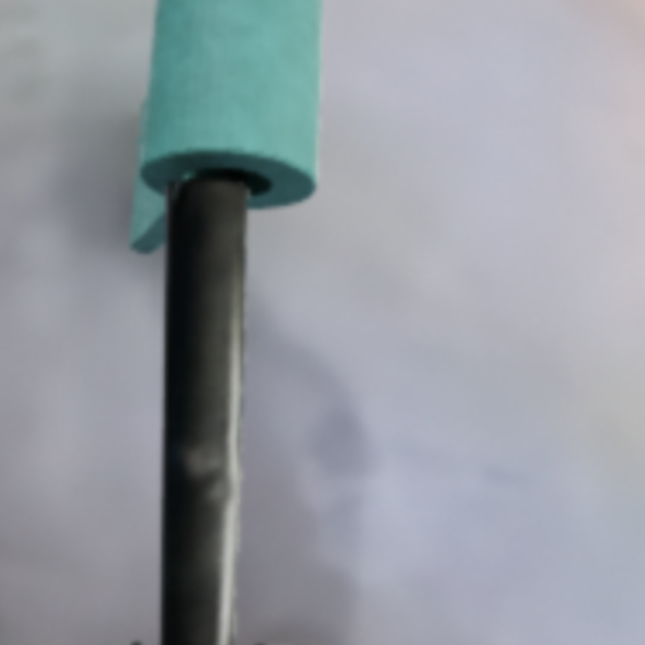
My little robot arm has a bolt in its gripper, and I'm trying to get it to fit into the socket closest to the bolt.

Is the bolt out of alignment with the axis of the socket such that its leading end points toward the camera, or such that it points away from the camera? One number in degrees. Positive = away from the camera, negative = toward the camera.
-10

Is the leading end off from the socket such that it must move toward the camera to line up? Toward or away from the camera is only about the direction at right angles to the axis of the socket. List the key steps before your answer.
Leading end at [206, 184], socket at [228, 183]
Gap along the axis ≈ 1.8 mm
Pushed straight in, it lands at [207, 174]
Its miss has a component of 7.3 px toward the camera
Scale that way ≈ 1.96 px/mm
Offset = 7.3 / 1.96 = 3.7 mm
=> No

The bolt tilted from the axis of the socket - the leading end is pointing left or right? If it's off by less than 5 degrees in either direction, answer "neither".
neither
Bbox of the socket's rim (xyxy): [183, 167, 272, 197]
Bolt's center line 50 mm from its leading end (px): [201, 479]
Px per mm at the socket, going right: 5.9
